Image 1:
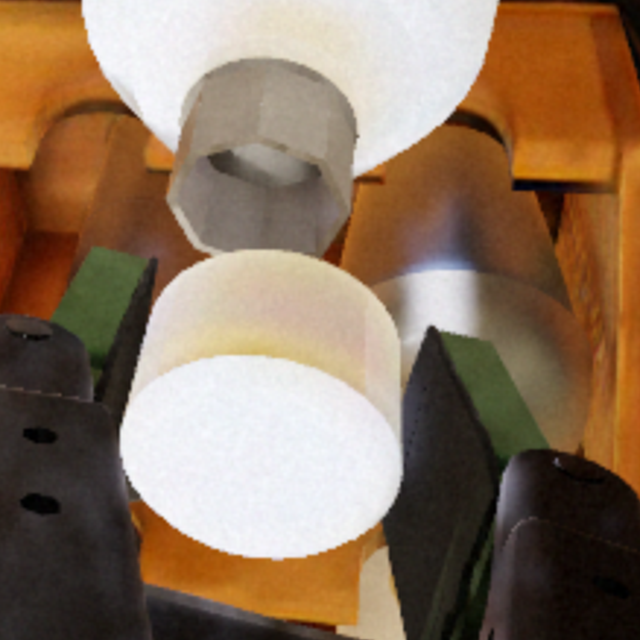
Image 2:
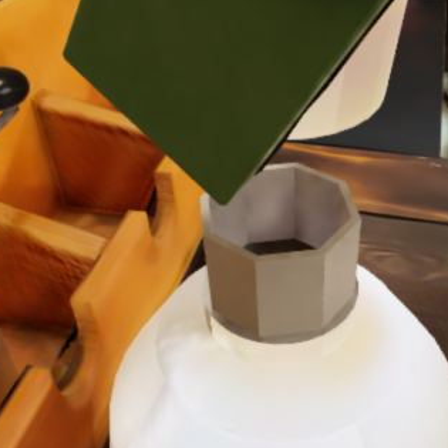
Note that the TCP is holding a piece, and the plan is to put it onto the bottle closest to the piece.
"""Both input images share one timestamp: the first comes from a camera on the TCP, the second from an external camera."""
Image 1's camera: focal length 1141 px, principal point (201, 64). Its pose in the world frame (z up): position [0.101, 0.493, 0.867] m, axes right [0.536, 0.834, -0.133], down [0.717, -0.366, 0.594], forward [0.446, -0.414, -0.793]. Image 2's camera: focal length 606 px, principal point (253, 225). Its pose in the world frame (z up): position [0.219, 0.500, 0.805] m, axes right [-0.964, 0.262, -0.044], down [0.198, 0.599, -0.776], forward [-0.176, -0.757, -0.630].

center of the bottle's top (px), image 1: (257, 206)
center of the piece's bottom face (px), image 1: (272, 349)
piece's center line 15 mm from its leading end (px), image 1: (261, 438)
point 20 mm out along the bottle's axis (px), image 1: (243, 308)
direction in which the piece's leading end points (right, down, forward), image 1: [0.14, -0.49, 0.86]
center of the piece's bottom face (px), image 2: (262, 73)
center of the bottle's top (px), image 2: (277, 207)
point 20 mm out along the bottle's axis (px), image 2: (275, 98)
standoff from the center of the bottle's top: 2.59 cm
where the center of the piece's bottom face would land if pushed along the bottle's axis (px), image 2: (268, 223)
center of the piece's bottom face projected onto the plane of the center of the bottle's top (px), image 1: (287, 210)
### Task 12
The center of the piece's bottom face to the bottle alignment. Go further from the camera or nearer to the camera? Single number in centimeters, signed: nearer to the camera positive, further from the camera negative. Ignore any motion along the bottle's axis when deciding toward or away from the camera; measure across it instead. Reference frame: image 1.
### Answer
+0.02
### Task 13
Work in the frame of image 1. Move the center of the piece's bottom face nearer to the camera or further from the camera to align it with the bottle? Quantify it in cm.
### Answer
nearer, 0.02 cm
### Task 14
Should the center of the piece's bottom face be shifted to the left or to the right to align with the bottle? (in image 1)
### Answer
left
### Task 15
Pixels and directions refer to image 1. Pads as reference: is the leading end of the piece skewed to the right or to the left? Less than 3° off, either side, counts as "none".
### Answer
none
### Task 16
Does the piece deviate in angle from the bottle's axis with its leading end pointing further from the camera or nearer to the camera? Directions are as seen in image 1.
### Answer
further
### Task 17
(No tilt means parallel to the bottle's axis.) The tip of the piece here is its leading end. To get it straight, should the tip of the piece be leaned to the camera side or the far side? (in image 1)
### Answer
Lean it 7° to the camera side.
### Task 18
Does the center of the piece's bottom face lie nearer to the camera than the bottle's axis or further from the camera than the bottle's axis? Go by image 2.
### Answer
nearer
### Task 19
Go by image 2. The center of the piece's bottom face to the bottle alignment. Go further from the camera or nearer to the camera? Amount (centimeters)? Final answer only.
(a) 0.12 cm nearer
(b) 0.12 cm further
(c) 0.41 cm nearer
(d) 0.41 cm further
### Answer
d
